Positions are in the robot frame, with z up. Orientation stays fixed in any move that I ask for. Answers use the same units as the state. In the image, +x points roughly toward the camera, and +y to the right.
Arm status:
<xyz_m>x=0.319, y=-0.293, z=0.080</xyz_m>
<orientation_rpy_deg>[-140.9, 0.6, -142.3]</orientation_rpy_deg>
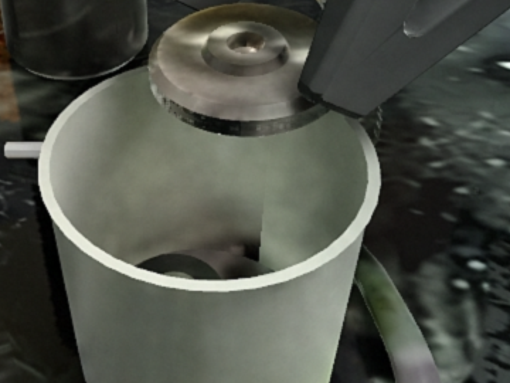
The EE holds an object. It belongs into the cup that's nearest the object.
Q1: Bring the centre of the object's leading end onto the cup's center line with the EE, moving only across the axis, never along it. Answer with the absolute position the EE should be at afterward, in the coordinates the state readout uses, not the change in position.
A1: x=0.317, y=-0.300, z=0.080
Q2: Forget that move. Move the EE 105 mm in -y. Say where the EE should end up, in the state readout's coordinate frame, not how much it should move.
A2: x=0.319, y=-0.398, z=0.080
